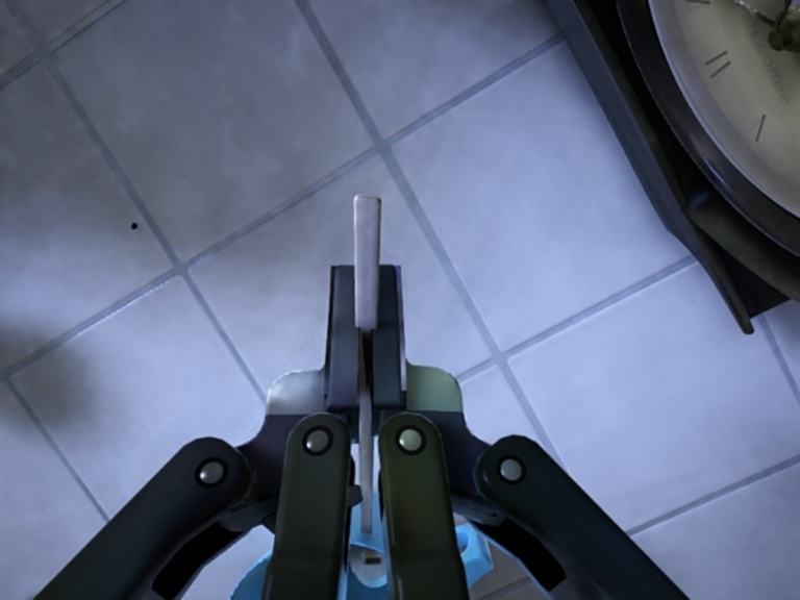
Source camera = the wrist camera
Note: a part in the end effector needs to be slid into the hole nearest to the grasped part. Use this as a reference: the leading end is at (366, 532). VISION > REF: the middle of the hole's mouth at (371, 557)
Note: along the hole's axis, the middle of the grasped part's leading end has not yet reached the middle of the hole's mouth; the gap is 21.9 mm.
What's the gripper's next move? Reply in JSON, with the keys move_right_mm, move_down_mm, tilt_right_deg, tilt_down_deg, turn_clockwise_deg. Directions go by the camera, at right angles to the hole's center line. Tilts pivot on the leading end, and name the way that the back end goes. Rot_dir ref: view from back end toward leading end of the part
{"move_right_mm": 0.9, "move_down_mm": 6.2, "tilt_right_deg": -4, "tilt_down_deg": 8, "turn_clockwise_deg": -8}
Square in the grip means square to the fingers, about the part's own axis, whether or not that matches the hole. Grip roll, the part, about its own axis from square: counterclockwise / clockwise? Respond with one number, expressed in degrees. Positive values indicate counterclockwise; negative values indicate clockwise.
-8
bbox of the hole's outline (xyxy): [361, 550, 380, 564]
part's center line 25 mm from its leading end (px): (366, 511)
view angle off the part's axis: 17°
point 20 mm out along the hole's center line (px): (368, 550)
